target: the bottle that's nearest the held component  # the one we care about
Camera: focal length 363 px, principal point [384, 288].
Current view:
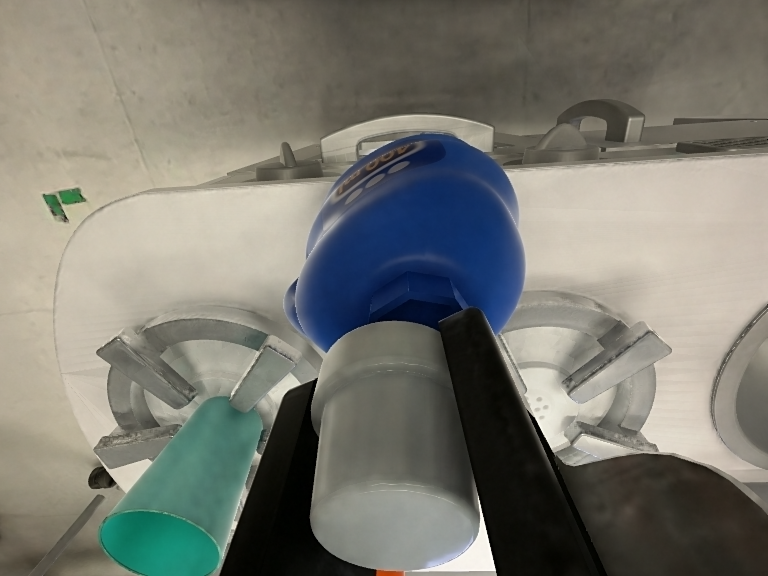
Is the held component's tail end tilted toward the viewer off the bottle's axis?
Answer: no
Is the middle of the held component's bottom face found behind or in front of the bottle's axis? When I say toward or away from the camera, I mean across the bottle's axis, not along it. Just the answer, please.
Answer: behind
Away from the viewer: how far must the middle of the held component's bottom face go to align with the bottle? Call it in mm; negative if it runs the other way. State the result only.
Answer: -4.7
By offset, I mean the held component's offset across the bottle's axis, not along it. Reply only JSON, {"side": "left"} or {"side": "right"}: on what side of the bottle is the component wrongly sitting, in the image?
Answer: {"side": "left"}
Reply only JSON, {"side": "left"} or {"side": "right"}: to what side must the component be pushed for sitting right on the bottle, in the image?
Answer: {"side": "right"}
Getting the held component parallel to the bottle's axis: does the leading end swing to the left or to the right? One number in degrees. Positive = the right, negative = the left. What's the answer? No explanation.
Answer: -1
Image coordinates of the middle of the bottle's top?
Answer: [420, 342]
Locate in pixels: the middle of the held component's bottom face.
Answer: [395, 379]
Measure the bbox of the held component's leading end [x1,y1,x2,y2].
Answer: [320, 319, 470, 428]
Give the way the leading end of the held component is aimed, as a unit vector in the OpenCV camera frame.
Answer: [0.04, -0.51, 0.86]
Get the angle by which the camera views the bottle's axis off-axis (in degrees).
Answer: 34
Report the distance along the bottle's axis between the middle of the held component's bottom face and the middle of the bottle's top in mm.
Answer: 3.9 mm
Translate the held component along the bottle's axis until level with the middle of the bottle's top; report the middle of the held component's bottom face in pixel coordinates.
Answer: [395, 365]
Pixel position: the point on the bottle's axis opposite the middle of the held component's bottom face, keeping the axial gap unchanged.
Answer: [421, 355]
